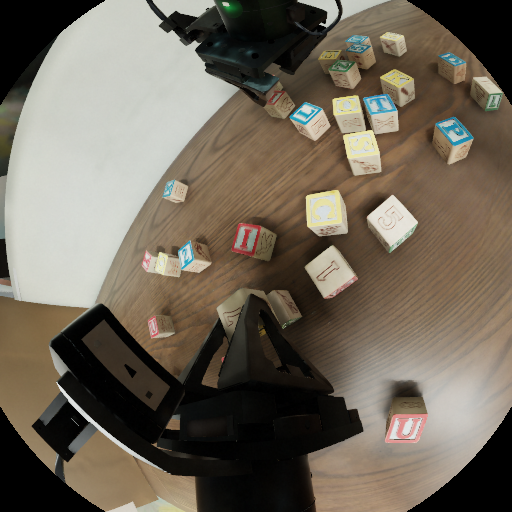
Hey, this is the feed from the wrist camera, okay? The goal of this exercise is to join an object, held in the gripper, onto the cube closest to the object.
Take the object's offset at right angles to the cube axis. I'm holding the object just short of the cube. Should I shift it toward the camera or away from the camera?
I should shift it toward the camera.
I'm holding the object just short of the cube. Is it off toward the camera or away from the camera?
It's off away from the camera.
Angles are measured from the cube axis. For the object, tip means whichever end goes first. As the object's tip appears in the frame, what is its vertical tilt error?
Tip tilted down
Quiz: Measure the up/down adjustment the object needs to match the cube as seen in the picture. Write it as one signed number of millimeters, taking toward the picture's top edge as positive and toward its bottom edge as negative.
+1.6 mm
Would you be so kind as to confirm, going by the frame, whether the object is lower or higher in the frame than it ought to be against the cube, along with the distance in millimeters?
Lower, 1.6 mm
